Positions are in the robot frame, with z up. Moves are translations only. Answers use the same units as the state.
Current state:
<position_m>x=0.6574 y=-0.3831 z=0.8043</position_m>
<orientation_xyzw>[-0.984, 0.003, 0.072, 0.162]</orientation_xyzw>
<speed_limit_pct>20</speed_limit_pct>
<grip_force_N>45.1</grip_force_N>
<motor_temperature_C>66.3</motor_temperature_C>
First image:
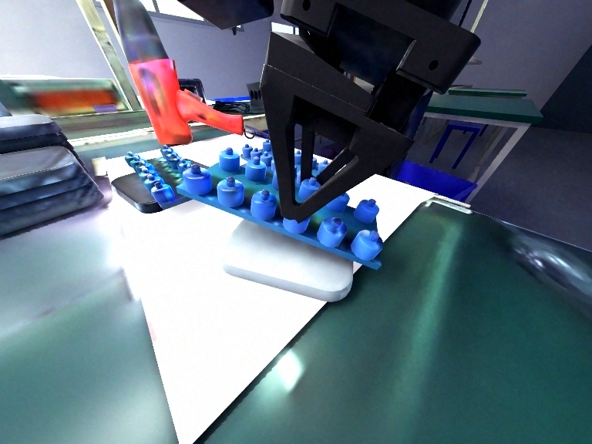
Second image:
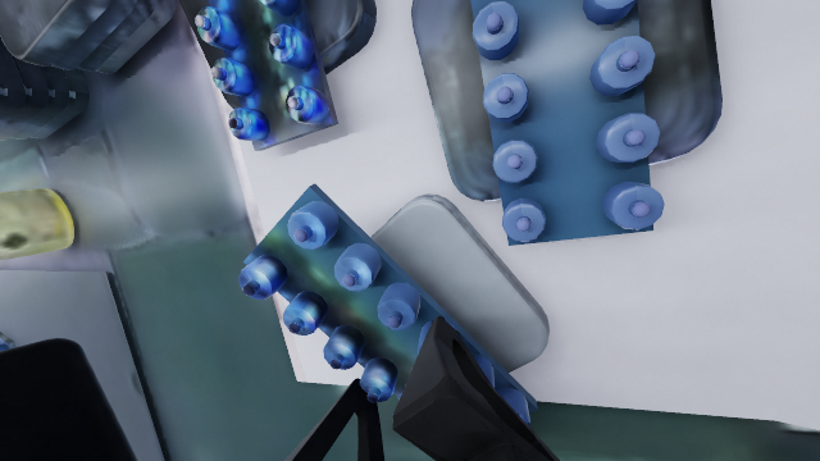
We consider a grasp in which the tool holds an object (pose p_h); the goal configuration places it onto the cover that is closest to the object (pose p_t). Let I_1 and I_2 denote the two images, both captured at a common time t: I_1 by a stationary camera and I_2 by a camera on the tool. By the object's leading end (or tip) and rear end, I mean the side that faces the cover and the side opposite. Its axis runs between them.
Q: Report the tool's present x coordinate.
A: 0.6574
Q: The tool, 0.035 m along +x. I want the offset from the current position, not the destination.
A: x=0.0350 y=0.0000 z=0.0000
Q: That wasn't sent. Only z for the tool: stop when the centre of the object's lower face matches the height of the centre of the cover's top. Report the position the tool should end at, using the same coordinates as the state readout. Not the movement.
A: x=0.6574 y=-0.3831 z=0.7798
